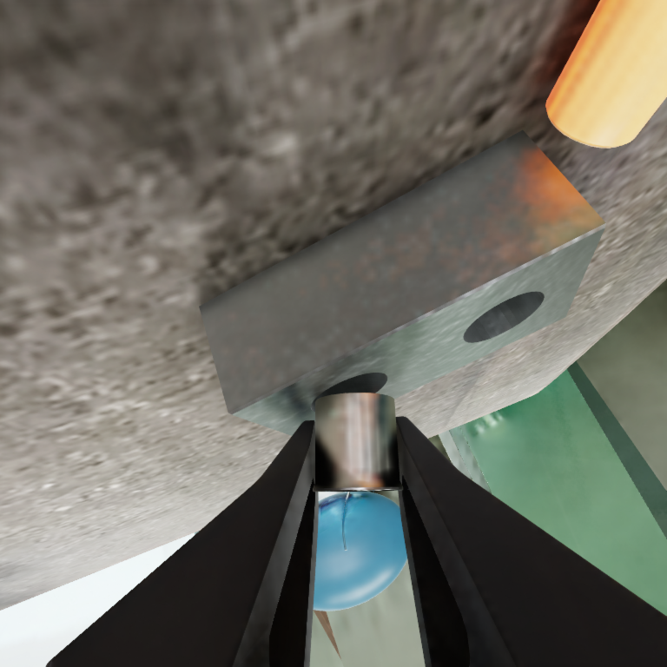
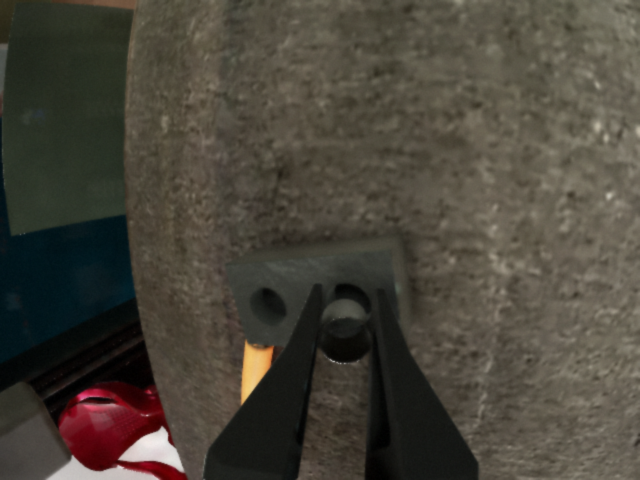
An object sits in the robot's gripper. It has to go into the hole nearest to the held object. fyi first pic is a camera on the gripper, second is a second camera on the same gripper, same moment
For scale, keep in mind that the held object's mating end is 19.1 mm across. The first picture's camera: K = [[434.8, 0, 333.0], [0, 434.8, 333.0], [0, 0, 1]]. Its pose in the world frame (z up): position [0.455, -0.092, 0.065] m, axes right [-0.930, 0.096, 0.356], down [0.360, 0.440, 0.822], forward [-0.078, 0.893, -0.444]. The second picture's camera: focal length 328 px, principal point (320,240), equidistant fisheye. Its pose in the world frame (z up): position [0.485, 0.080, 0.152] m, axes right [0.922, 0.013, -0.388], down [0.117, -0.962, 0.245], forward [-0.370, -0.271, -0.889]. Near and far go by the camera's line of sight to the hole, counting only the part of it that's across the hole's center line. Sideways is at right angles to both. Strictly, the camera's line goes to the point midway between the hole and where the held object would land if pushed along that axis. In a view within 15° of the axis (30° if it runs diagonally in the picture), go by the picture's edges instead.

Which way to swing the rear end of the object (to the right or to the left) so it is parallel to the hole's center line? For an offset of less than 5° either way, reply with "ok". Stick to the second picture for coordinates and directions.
left

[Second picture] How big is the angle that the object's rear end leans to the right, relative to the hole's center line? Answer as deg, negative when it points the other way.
15

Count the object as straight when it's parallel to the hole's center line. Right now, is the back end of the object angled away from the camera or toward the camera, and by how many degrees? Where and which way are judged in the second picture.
Toward the camera, 15 degrees

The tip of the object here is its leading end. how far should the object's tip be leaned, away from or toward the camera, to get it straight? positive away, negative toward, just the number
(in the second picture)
-15°

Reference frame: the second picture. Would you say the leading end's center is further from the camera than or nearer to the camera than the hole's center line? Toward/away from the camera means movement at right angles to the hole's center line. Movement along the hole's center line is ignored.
further

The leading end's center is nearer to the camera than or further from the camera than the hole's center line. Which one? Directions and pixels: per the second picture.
further

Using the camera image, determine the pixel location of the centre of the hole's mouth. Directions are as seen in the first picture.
(349,393)

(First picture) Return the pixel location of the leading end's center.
(354,401)

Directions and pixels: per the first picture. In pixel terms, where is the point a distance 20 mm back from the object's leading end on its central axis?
(357,489)

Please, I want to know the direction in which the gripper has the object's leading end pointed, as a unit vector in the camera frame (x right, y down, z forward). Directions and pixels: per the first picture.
[-0.02, -0.94, 0.35]

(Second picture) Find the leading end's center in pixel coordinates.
(344,319)

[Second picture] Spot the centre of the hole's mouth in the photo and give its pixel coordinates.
(347,306)

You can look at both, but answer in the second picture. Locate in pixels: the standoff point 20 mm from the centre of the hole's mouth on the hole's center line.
(331,327)

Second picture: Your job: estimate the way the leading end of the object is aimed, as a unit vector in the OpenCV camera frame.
[0.04, -0.17, 0.98]

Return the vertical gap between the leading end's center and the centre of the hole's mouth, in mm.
3.8 mm

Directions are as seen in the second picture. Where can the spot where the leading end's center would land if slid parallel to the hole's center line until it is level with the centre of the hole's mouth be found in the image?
(347,315)

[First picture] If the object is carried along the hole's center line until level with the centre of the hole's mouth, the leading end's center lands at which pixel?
(348,387)

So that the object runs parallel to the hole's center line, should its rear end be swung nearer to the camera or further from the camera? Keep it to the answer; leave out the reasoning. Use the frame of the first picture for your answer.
nearer

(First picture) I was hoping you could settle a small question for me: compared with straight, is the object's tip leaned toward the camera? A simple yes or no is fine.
Yes
